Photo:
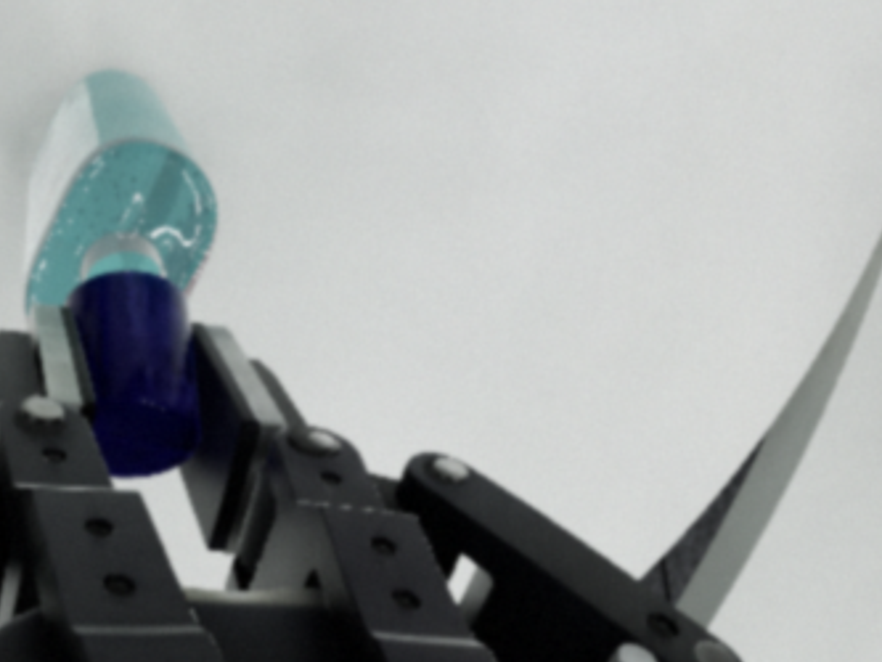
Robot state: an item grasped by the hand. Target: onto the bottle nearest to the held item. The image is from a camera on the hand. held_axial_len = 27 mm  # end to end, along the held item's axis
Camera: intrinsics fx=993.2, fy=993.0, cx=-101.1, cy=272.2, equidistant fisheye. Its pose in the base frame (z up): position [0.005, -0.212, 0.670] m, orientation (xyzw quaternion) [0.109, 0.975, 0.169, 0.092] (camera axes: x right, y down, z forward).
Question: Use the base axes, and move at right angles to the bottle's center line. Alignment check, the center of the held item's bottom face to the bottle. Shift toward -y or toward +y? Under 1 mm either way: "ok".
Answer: -y

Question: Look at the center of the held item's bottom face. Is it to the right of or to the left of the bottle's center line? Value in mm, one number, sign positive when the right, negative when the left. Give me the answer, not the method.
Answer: 0

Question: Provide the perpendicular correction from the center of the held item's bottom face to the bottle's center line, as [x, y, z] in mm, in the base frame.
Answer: [-0.3, -1.9, 0.0]

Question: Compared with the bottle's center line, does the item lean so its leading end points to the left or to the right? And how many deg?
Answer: right, 7 degrees

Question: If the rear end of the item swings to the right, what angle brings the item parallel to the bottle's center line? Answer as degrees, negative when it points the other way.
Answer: 7

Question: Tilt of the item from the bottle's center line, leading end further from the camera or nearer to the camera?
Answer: nearer

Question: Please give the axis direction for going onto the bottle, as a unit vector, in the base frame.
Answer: [0.00, 0.00, -1.00]

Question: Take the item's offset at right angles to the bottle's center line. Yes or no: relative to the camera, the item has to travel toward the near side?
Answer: Yes

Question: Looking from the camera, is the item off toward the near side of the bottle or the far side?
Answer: Far side

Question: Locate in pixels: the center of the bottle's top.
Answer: [120, 271]

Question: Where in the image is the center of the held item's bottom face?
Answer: [126, 311]

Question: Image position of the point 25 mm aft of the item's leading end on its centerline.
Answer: [128, 434]

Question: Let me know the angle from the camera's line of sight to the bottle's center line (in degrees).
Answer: 21 degrees

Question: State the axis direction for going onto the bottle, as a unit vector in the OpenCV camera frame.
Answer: [0.14, -0.35, 0.93]

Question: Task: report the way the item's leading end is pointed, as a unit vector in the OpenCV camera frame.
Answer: [0.12, -0.75, 0.65]

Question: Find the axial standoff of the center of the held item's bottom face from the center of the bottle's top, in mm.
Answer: 15 mm

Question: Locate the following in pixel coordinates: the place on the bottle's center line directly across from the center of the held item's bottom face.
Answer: [126, 301]

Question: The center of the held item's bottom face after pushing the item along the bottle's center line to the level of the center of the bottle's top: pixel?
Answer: [120, 281]

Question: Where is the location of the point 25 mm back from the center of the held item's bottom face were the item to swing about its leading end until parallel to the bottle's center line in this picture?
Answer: [137, 376]

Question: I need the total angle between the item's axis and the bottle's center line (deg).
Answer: 28 degrees
